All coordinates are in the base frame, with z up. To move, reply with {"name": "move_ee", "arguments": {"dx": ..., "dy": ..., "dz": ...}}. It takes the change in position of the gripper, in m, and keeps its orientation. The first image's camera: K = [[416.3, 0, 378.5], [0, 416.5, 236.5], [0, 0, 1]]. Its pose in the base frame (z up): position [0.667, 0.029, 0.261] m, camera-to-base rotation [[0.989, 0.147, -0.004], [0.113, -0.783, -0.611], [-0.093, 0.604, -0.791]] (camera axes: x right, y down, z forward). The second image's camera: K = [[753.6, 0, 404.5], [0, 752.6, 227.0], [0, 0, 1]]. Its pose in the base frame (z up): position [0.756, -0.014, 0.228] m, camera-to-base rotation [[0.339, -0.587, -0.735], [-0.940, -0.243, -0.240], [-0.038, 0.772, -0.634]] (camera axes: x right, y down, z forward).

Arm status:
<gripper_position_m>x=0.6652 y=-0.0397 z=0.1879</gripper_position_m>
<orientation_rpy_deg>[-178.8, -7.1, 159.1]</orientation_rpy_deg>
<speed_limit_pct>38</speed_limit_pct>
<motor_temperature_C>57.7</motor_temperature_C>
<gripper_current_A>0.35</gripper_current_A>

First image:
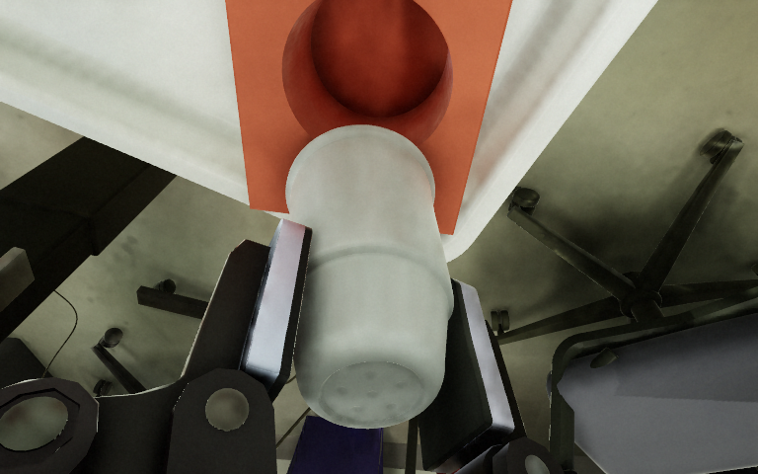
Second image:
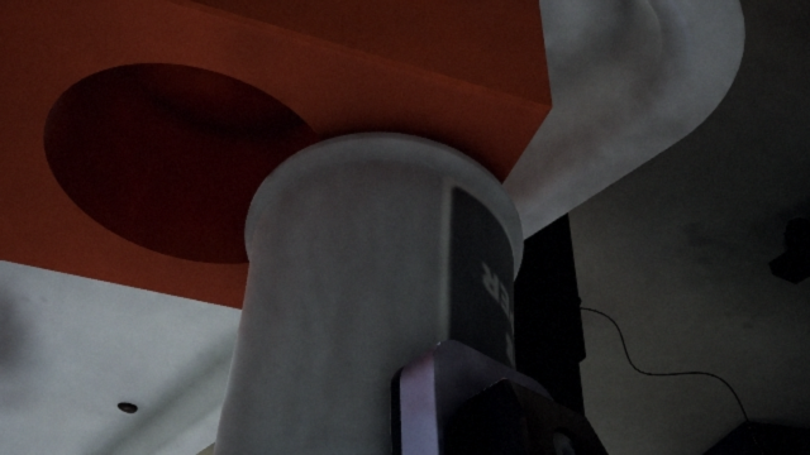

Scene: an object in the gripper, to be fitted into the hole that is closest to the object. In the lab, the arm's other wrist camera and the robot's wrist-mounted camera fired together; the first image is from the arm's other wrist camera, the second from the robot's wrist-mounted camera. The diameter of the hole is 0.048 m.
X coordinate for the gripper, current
0.6652

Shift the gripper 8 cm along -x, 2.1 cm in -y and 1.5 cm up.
{"name": "move_ee", "arguments": {"dx": -0.0800, "dy": -0.0210, "dz": 0.0150}}

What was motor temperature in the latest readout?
57.7 C

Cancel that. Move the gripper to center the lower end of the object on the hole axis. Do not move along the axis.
{"name": "move_ee", "arguments": {"dx": -0.0021, "dy": 0.0330, "dz": 0.0000}}
